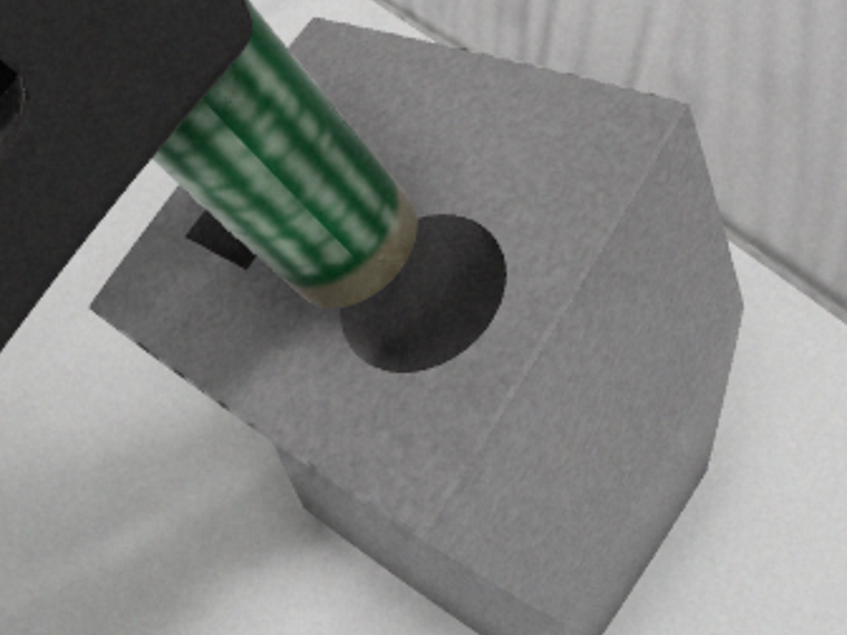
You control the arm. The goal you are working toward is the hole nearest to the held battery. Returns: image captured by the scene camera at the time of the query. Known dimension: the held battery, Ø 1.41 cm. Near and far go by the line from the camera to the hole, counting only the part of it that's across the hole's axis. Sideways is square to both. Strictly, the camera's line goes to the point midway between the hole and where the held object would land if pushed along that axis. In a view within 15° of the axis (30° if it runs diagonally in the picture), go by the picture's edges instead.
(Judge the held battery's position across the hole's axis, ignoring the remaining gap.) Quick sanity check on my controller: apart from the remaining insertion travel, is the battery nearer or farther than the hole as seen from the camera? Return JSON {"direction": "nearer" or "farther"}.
{"direction": "farther"}

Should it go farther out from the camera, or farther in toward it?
Farther in toward the camera, 5.3 mm.

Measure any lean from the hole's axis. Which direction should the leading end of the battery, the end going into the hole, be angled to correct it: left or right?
left

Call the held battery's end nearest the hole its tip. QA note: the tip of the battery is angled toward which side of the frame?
Right

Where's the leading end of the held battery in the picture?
(356, 247)

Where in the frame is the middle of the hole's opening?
(420, 290)

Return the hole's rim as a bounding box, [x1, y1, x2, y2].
[340, 214, 505, 372]

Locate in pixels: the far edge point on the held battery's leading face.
(325, 210)

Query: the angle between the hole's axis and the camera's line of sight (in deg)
39

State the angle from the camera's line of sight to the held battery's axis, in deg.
45

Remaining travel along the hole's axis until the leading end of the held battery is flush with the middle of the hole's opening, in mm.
4.7 mm

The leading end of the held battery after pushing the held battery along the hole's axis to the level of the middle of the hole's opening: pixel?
(378, 272)
